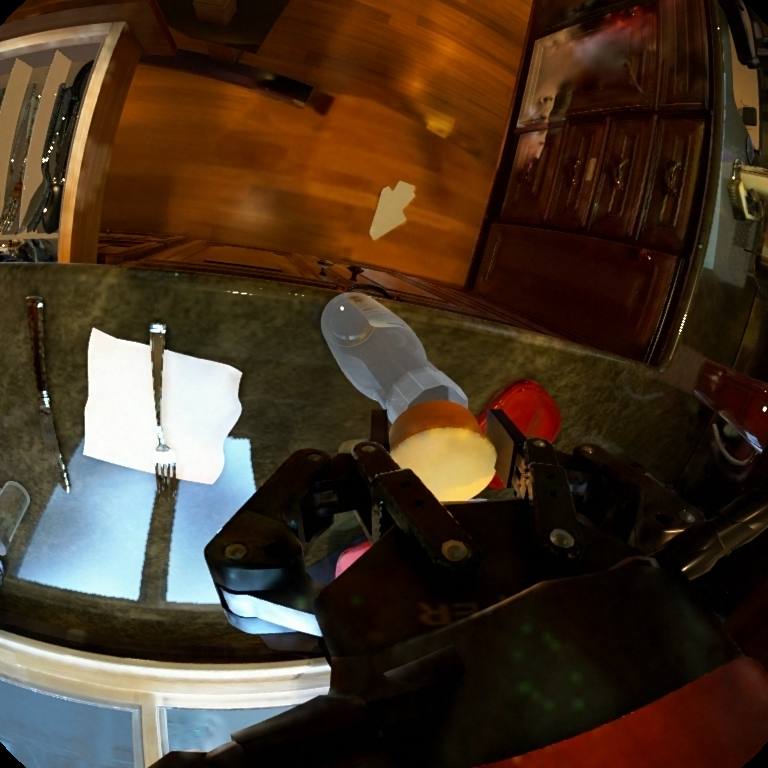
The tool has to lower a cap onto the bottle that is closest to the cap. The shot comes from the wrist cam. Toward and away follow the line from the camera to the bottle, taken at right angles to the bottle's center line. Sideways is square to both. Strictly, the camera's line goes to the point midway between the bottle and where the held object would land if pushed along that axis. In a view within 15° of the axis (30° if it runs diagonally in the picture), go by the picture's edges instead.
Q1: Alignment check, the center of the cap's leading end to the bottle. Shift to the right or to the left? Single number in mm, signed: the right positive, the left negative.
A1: 7.2
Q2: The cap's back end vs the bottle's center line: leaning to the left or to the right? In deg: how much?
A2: left, 18°
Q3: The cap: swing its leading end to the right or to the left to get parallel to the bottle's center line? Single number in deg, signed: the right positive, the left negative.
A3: -18
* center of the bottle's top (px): (435, 417)
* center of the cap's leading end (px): (434, 437)
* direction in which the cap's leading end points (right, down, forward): [-0.02, -0.53, 0.85]
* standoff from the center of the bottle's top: 14.2 mm
